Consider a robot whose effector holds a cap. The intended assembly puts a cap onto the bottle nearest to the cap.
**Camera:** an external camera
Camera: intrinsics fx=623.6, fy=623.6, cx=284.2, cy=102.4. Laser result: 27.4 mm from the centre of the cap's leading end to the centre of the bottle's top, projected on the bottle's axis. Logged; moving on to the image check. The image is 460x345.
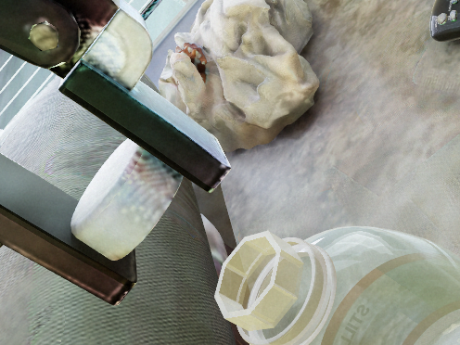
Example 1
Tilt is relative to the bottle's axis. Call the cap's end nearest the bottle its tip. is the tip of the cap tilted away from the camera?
no

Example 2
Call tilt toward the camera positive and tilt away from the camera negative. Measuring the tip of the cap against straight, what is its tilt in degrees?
+9°

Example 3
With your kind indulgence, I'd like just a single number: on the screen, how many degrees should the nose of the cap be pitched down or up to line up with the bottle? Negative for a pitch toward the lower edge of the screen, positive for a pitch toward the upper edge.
+3°

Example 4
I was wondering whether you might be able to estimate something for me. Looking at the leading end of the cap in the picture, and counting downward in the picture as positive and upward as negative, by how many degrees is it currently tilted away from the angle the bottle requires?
+3°

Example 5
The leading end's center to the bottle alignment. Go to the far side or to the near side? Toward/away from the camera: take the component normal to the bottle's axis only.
near side

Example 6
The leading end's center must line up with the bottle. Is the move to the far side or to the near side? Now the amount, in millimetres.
near side, 6 mm

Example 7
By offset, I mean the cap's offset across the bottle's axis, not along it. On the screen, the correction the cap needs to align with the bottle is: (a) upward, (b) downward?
(b) downward

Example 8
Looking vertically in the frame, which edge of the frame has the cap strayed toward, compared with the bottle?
The top edge

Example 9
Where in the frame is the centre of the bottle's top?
[246, 273]

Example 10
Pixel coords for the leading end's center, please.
[148, 205]

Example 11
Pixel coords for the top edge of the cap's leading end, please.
[183, 153]

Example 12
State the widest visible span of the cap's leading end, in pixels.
129 px

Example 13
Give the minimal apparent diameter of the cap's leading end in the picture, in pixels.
33 px

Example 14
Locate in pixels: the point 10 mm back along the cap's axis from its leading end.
[109, 179]

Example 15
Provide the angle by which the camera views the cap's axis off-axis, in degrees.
75 degrees

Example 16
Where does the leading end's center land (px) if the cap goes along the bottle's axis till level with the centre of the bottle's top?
[239, 258]
